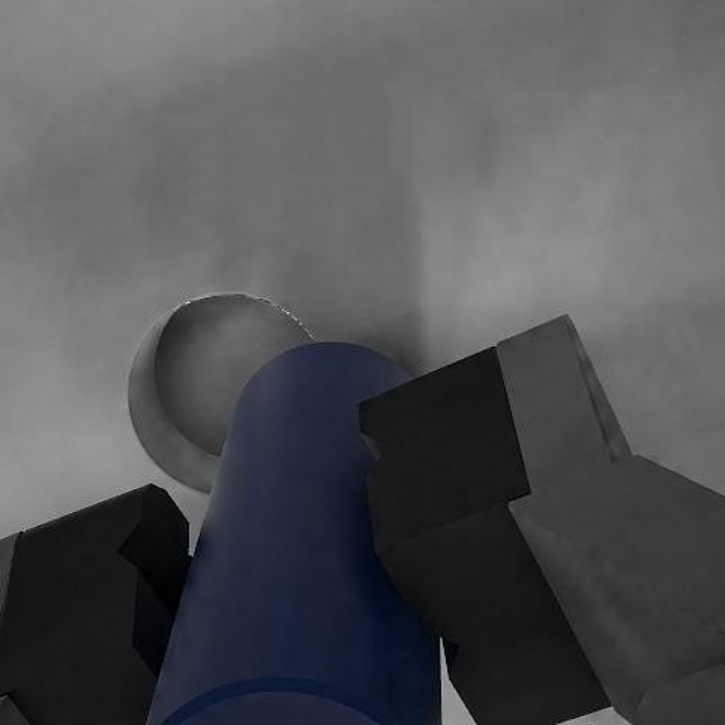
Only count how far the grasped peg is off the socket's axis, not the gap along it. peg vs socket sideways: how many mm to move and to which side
9 mm, left
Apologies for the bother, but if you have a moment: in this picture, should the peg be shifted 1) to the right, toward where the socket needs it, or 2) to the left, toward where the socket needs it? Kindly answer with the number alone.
2
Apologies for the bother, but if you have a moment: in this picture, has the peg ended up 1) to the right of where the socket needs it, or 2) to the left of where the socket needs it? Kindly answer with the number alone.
1
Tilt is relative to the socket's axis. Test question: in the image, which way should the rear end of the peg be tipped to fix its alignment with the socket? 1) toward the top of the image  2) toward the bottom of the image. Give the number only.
1
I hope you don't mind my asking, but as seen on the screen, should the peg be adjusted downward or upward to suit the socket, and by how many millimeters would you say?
Upward, 2 mm
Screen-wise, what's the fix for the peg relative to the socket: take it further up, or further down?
Take it further up on the screen.
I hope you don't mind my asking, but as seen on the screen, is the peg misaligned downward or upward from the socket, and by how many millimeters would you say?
Downward, 2 mm
